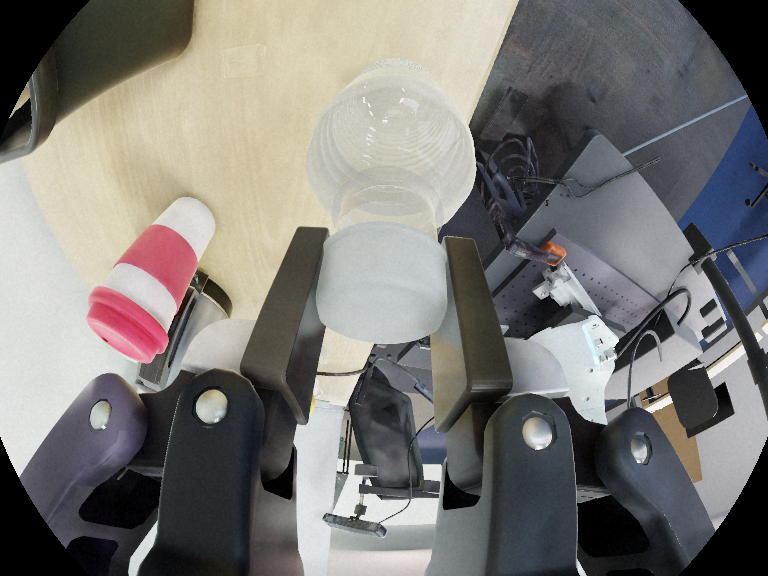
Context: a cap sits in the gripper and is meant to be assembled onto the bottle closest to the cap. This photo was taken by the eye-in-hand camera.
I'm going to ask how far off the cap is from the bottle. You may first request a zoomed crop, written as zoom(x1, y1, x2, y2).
zoom(230, 110, 470, 350)
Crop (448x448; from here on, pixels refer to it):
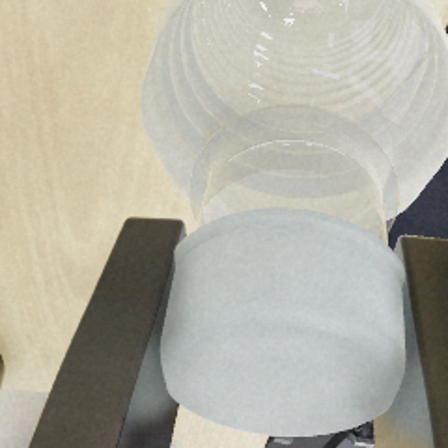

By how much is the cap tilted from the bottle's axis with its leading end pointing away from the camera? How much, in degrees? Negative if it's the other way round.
-6

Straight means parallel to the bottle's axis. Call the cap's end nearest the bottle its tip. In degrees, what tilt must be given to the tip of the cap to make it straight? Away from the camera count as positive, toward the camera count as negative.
+6°
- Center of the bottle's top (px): (293, 217)
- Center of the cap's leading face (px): (285, 298)
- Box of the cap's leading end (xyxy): [163, 205, 409, 362]
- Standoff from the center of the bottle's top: 15.6 mm
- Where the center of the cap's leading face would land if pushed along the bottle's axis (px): (291, 218)
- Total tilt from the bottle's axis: 6 degrees
